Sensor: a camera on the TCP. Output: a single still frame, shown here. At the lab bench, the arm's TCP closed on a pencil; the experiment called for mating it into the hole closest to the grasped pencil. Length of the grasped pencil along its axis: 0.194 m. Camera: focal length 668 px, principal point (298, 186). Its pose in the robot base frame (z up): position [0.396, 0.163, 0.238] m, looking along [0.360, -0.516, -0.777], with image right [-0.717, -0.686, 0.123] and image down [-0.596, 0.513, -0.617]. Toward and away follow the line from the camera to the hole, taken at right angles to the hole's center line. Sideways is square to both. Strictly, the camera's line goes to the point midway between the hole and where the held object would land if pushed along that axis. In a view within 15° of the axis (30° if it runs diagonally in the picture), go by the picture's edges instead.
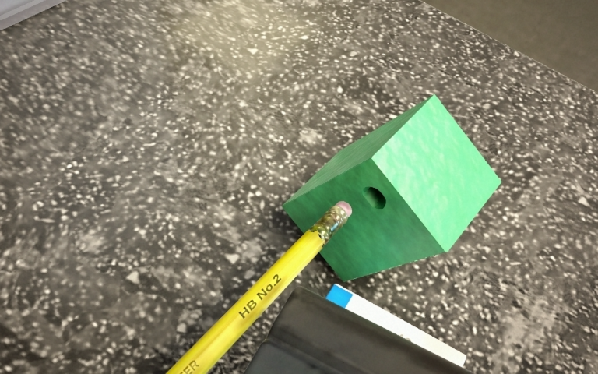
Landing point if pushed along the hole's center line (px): (356, 195)

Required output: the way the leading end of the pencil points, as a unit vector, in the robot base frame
[0.15, -0.98, -0.16]

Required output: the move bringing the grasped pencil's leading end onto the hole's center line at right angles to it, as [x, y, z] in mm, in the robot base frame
[-6.4, -0.7, 4.6]

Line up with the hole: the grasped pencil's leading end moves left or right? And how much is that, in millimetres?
Right, 5 mm

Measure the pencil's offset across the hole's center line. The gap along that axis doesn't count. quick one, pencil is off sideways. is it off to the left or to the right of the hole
to the left

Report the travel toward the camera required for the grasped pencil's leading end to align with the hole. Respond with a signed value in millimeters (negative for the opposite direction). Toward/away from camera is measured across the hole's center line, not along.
6

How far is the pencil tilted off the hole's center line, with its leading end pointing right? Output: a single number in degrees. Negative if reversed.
0

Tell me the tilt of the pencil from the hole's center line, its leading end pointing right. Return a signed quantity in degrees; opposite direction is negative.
0
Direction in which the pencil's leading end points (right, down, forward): [0.54, -0.49, 0.68]
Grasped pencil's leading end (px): (345, 207)
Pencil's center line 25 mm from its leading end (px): (307, 247)
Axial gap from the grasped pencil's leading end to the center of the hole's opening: 7 mm

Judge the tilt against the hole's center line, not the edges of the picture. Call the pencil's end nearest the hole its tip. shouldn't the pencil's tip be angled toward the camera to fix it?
yes

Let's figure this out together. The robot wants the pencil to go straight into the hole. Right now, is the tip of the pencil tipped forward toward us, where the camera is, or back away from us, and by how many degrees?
Back away from us, 10 degrees.
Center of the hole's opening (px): (374, 197)
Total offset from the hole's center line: 8 mm
